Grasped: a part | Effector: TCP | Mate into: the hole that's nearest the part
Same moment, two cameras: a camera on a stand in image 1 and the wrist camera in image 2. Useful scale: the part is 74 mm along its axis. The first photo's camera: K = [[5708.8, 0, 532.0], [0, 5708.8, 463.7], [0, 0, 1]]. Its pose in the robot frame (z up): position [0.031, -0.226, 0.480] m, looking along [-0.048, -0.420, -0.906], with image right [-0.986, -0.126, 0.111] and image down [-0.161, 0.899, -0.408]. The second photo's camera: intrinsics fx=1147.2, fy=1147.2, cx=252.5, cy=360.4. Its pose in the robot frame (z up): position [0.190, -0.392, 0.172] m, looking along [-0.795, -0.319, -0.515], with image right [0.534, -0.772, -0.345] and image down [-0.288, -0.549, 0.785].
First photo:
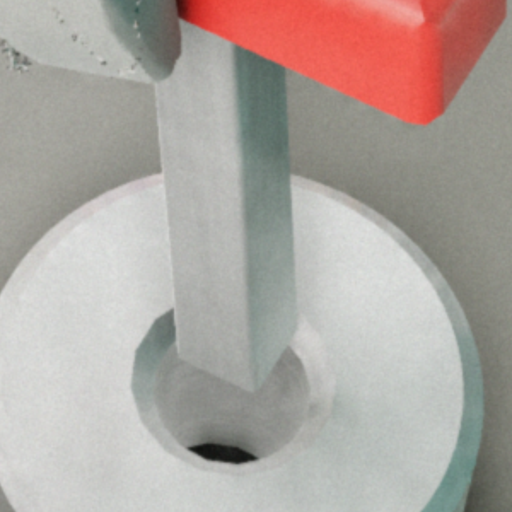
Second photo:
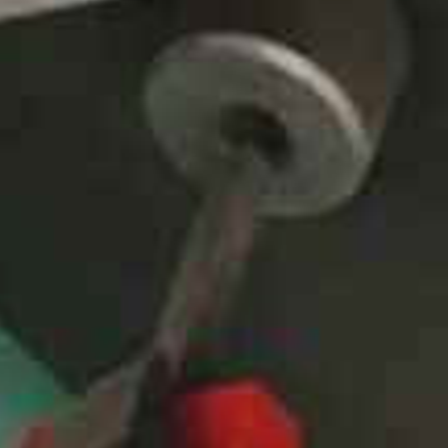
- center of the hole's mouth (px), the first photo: [233, 382]
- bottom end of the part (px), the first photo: [238, 343]
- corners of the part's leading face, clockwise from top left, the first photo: [220, 289], [301, 327], [255, 398], [174, 359]
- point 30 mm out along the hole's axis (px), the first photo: [256, 227]
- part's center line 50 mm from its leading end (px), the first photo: [216, 18]
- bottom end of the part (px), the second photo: [247, 160]
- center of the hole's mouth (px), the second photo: [248, 138]
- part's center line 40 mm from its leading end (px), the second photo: [191, 331]
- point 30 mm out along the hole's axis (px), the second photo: [187, 260]
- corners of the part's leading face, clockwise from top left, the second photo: [217, 151], [253, 138], [277, 170], [241, 181]
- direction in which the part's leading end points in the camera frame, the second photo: [0.22, -0.79, 0.57]
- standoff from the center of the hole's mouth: 4.6 mm
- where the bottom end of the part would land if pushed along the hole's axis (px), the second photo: [255, 143]
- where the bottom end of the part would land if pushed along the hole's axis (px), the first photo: [234, 365]
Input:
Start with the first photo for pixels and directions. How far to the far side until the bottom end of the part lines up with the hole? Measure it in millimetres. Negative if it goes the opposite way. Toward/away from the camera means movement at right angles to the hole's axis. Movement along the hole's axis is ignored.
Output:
-1.6
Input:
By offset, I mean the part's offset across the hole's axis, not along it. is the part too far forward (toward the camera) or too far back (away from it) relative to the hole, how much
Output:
too far back, 1.6 mm
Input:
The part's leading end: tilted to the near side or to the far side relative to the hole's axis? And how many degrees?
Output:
near side, 4.5°
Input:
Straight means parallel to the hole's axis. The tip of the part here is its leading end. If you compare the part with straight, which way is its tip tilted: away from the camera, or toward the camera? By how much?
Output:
Toward the camera, 4.5 degrees
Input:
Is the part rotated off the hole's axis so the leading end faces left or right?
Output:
right
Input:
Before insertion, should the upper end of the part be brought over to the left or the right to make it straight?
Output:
right
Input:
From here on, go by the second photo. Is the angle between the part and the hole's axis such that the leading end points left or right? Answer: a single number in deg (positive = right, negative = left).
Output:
-6.0
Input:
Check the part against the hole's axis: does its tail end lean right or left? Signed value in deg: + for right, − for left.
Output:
6.0
